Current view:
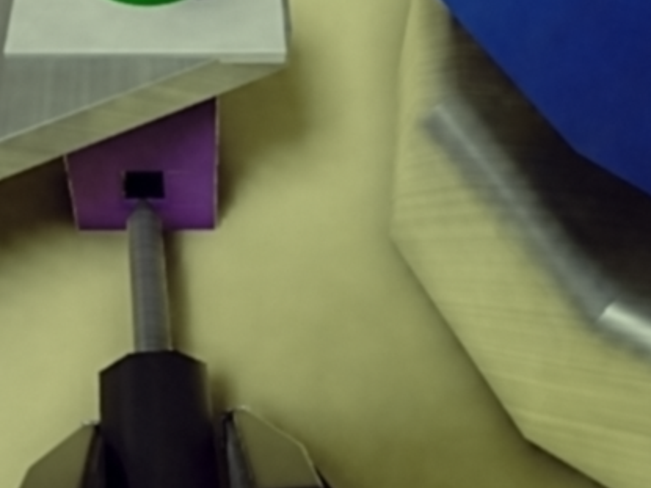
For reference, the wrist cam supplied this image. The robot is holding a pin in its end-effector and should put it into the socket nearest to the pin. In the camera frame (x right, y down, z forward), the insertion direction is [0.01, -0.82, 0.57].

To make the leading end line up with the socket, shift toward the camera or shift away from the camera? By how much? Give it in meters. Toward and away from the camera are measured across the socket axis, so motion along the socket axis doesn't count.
away, 0.0002 m
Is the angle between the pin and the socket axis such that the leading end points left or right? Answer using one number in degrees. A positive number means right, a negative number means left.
-5
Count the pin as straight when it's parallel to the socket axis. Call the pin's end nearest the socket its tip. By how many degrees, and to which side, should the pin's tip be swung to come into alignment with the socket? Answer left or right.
5 degrees, right
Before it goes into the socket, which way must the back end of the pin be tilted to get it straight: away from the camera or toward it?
The back end must be tilted 2° toward the camera.
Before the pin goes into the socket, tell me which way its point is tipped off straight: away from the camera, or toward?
Toward
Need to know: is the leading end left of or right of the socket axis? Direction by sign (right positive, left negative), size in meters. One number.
0.0000
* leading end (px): (142, 201)
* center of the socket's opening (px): (143, 188)
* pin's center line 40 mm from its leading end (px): (158, 452)
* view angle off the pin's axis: 51 deg
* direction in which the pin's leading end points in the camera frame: [-0.08, -0.84, 0.54]
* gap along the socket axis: 0.0029 m
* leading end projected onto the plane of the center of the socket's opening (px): (143, 187)
